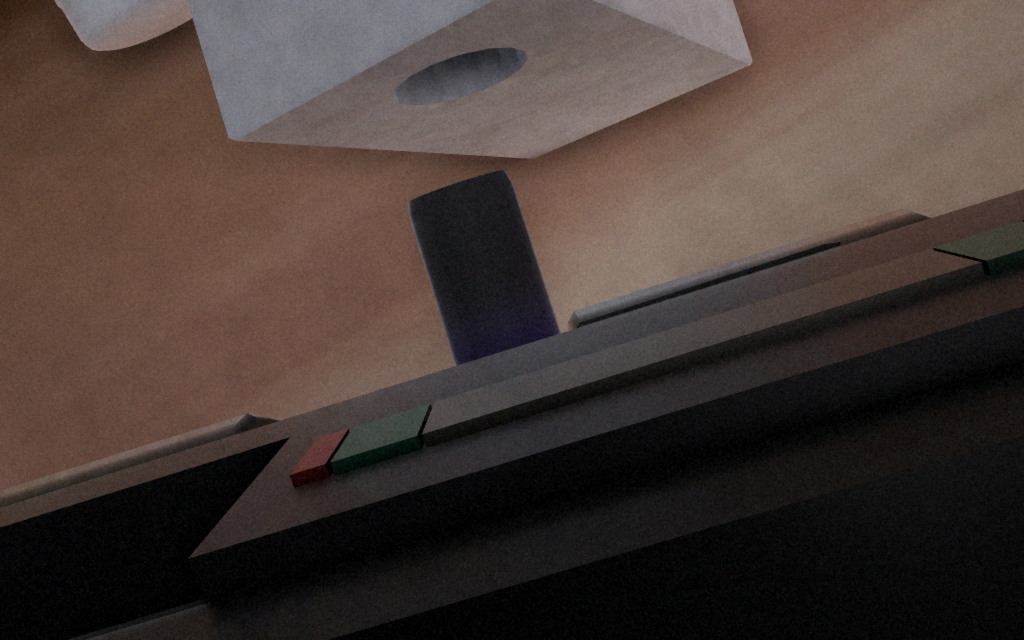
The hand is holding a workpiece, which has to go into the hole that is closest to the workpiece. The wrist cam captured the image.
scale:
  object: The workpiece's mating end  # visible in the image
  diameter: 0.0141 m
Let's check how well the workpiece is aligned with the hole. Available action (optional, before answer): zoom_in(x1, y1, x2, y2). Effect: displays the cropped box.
zoom_in(210, 0, 620, 410)
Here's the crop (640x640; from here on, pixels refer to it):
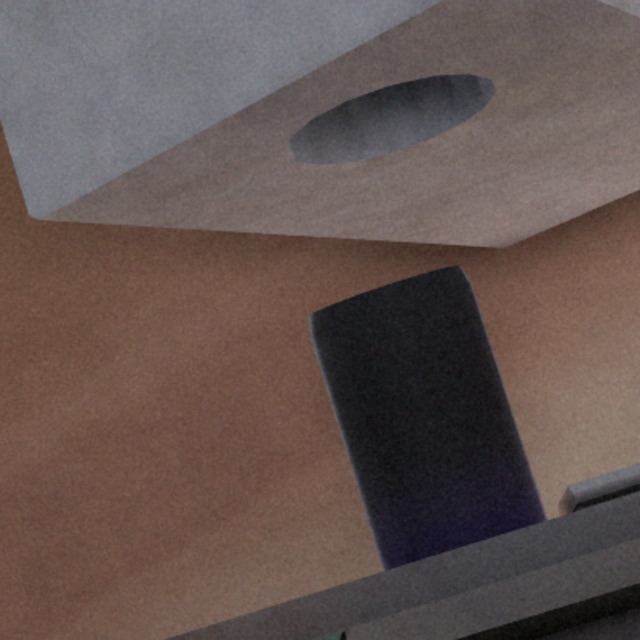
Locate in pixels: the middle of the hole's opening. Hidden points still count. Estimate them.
[391, 121]
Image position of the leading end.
[384, 291]
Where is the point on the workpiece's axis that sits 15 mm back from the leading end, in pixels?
[442, 464]
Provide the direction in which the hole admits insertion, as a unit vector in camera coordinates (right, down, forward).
[-0.30, -0.95, 0.04]
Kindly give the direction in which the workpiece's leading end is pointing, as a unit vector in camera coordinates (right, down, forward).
[-0.32, -0.95, -0.08]
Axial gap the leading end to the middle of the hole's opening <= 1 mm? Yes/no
No
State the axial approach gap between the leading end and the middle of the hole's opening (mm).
13 mm
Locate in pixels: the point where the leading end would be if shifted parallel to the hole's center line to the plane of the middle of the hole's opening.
[337, 137]
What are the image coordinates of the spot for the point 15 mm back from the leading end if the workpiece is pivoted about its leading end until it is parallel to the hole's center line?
[438, 465]
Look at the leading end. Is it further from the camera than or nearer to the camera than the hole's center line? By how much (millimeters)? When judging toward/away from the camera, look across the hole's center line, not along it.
0 mm
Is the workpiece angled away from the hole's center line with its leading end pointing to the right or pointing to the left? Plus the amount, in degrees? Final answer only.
Left, 1°
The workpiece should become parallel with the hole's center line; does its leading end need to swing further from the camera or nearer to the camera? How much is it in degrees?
Further, 7°
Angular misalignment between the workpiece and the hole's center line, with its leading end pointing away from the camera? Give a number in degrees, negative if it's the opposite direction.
-7
